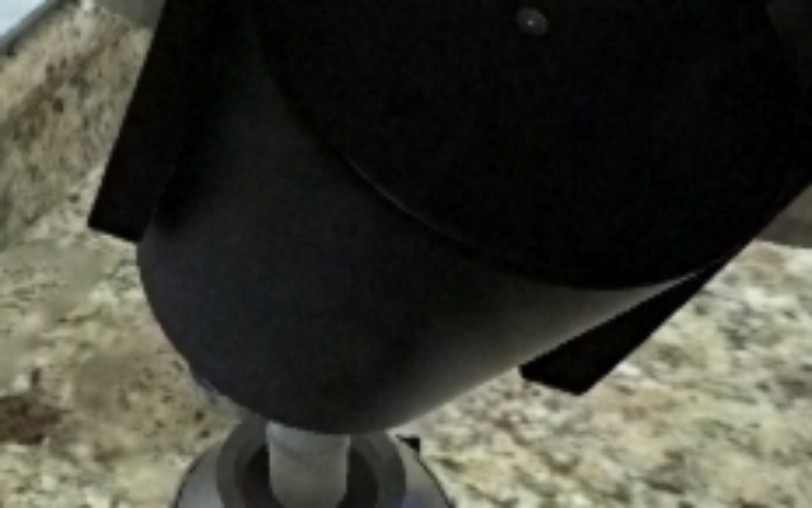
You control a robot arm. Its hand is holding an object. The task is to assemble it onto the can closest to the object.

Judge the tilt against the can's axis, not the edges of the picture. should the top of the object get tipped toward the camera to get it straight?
no

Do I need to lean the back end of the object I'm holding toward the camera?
No.

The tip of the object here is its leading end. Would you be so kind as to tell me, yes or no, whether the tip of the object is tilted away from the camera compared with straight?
Yes

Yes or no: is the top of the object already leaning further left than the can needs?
no

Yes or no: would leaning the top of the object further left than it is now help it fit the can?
yes

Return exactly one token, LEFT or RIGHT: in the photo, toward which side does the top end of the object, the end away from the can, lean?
RIGHT

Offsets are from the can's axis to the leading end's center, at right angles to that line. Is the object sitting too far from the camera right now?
Yes

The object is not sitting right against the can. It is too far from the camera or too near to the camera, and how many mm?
Too far from the camera, by 11 mm.

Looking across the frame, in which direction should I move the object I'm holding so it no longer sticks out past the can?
To the left.
